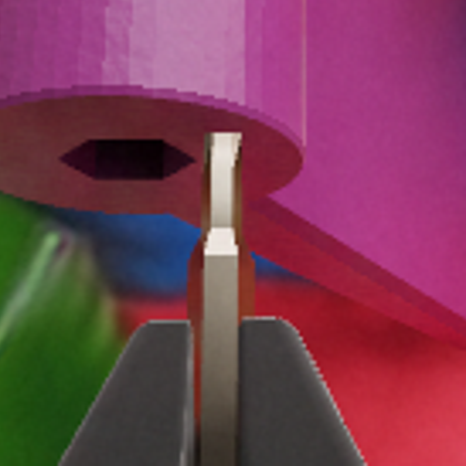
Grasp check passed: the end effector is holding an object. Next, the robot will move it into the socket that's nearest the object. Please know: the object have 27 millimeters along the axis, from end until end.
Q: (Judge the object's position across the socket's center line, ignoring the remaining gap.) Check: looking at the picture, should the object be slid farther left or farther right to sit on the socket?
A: Farther left
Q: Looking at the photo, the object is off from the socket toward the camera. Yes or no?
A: Yes
